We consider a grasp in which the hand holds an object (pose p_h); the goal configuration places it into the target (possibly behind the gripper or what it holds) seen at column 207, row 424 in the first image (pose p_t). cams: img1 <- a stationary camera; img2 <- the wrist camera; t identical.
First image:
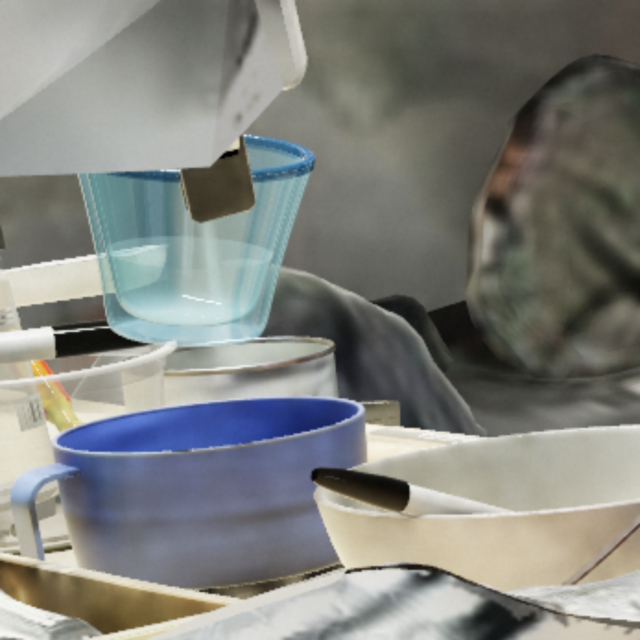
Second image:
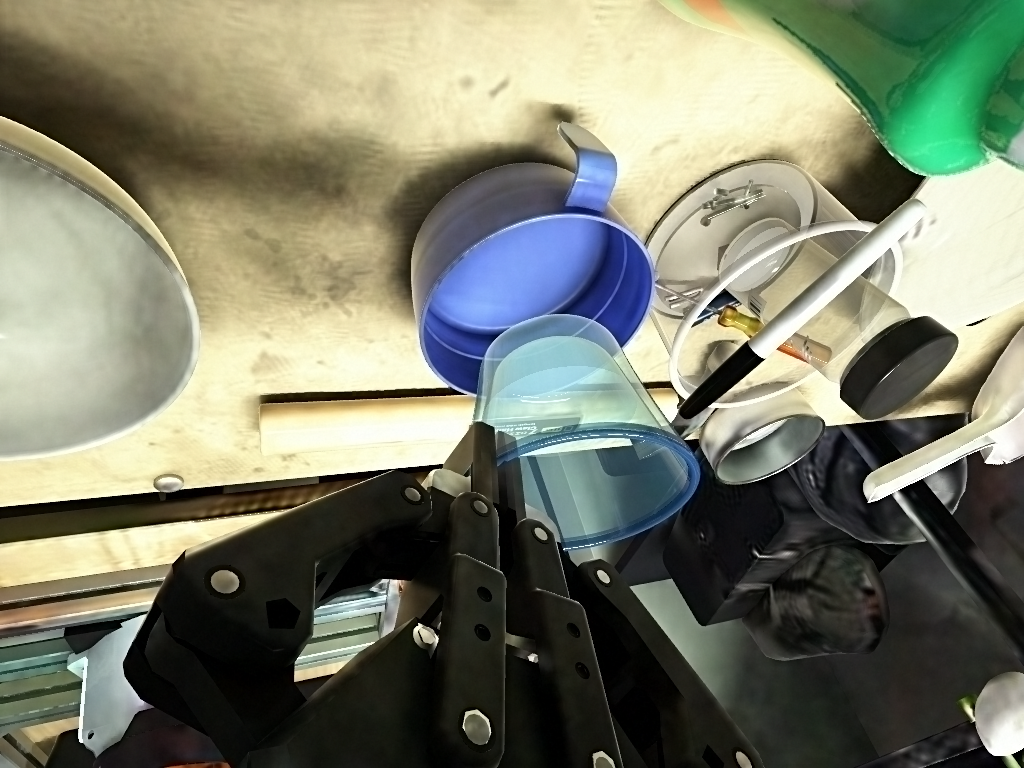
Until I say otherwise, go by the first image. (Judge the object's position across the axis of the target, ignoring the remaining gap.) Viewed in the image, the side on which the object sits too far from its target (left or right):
Left

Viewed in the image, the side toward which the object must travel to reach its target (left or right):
Right

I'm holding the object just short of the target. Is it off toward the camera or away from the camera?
It's off toward the camera.

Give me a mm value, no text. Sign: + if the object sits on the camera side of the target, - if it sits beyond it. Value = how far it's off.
14.9

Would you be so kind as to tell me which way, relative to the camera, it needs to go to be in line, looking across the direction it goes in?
Away from the camera

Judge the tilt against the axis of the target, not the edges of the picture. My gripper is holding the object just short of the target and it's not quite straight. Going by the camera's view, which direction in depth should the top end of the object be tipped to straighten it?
Away from the camera

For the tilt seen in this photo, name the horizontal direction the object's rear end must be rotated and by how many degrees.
Left, 8.1°

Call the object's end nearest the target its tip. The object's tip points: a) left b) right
a
